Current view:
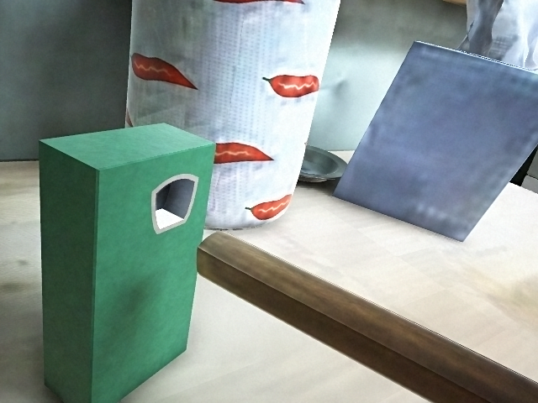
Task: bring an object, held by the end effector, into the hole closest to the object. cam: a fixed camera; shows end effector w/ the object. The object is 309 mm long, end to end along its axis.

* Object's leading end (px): (209, 250)
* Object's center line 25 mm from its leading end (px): (276, 286)
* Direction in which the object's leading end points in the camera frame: [-0.83, -0.36, 0.42]
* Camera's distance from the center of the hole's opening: 14.8 cm
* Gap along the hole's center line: 20 mm
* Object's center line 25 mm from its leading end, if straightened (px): (275, 286)
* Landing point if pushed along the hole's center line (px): (163, 226)

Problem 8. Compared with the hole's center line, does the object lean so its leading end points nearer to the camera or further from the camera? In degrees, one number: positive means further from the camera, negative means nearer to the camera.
-1
